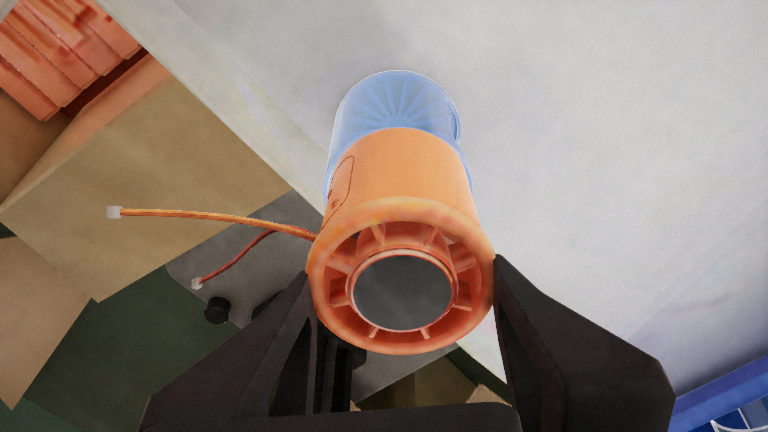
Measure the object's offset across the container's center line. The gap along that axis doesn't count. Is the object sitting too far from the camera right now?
No

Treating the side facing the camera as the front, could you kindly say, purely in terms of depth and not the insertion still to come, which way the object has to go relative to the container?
Toward the back
